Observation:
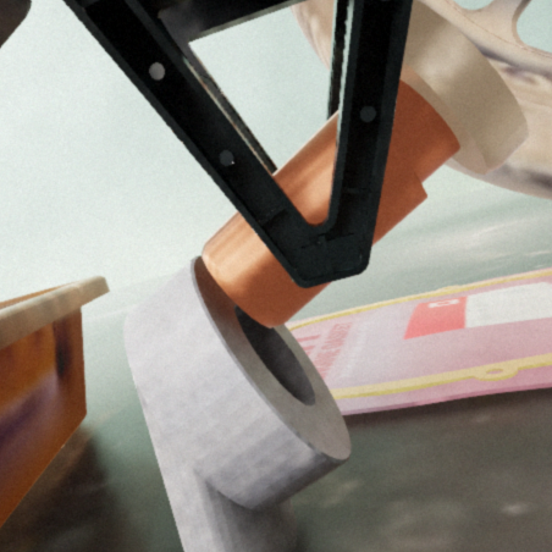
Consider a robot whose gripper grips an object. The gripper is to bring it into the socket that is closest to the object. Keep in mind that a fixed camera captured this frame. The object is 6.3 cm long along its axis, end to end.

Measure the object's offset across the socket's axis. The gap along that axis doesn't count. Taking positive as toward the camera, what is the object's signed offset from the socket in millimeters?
+6 mm
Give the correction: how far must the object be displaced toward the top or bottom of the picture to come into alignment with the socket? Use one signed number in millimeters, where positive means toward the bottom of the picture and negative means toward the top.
+17 mm
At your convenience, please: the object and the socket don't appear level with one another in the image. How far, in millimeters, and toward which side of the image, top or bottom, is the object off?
Toward the top, 17 mm
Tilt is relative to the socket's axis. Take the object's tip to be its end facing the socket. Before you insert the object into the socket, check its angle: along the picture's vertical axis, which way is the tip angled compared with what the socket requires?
Down
